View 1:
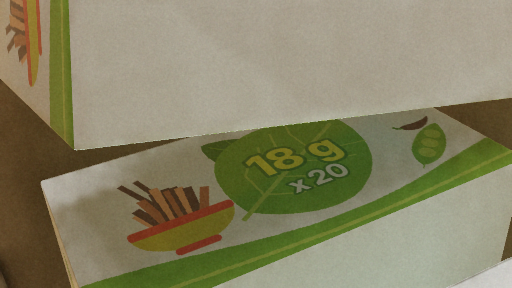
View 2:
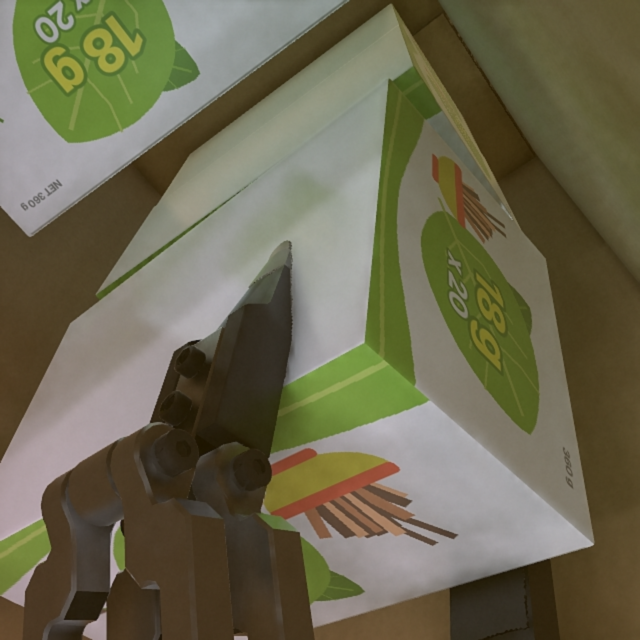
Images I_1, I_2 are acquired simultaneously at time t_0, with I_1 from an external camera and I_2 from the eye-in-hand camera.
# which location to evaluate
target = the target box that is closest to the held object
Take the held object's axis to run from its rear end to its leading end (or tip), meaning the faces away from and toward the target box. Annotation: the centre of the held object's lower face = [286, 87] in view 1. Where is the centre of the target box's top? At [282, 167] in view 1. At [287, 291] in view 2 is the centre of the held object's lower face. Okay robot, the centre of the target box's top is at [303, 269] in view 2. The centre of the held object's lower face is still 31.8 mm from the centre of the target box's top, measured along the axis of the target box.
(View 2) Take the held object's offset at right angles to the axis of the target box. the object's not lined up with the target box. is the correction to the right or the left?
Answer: to the right

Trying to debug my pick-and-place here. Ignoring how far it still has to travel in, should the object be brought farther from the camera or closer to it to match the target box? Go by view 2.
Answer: Farther

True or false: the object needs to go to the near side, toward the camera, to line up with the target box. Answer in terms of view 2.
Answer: False

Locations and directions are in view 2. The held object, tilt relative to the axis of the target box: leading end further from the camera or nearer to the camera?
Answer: Nearer

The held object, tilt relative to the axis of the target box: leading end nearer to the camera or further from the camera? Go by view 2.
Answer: Nearer

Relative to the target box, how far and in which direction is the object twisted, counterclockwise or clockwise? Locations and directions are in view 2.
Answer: It's twisted 5.2° counterclockwise.

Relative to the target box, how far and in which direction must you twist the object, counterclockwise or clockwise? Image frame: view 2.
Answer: Twist it 5.2° clockwise.

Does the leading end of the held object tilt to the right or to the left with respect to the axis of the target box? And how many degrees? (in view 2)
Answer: Right, 1.6°

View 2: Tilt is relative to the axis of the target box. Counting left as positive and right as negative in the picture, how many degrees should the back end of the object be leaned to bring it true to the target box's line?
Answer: -1.6°

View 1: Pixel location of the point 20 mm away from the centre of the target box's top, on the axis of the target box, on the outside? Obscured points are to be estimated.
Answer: [280, 112]

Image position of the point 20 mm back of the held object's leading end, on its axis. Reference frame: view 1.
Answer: [292, 13]

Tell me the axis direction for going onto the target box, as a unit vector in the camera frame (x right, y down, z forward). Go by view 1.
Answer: [0.05, 0.85, 0.52]

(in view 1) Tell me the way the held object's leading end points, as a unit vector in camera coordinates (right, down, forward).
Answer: [-0.06, 0.95, 0.29]

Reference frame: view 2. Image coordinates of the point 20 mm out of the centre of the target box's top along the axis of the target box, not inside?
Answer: [299, 294]

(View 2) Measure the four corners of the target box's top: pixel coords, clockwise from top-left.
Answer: [92, 295], [413, 64], [527, 241], [218, 426]

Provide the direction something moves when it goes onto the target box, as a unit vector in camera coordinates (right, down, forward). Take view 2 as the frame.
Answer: [0.04, -0.48, 0.87]

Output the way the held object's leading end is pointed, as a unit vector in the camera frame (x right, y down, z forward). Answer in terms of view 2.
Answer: [0.11, -0.69, 0.72]

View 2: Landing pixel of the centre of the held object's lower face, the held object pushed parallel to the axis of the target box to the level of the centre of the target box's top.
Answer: [295, 250]

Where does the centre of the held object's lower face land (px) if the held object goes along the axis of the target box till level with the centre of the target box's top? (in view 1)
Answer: [288, 180]
